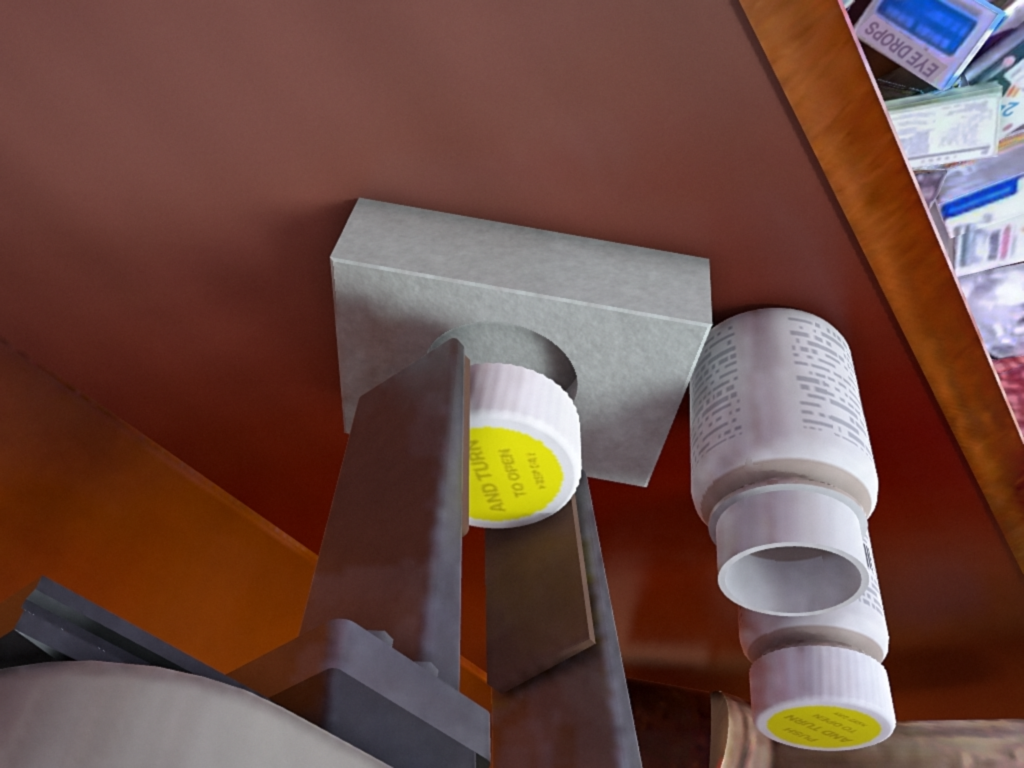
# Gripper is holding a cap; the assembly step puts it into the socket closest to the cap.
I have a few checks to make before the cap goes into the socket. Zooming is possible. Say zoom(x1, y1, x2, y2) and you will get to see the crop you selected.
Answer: zoom(300, 140, 740, 580)
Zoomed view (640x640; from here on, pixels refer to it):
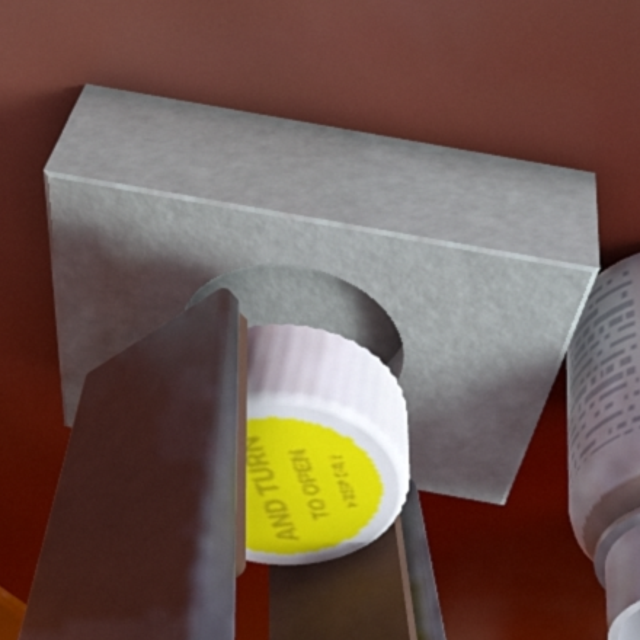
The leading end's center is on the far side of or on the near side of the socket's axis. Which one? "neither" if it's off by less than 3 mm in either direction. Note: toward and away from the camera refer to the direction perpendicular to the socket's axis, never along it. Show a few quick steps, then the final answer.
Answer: Leading end at [284, 416], socket at [290, 349]
Gap along the axis ≈ 25.0 mm
Pushed straight in, it lands at [307, 304]
Its miss has a component of 47.4 px to the near side
Scale that way ≈ 4.02 px/mm
Offset = 47.4 / 4.02 = 11.8 mm
Answer: Near side
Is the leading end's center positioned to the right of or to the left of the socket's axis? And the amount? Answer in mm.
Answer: Right, 1.3 mm
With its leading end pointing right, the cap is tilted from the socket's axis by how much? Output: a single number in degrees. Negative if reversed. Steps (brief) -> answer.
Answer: Leading end at [284, 416]
10 mm back along its center line: [281, 464]
If it were straight, that would be at [274, 467]
The difference has a component of 6.1 px right
At about 6.76 px/mm, that's 6.1 / 6.76 = 0.9 mm
Its back end leans asin(0.9 / 10) = 5° that way, so its leading end points left
Answer: -5
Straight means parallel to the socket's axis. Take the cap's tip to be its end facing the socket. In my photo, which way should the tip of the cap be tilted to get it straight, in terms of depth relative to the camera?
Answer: Toward the camera
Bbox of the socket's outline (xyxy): [179, 264, 403, 422]
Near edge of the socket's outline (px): [307, 267]
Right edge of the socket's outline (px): [401, 372]
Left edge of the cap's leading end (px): [163, 398]
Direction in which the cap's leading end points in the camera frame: [0.04, -0.67, 0.74]
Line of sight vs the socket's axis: 47°
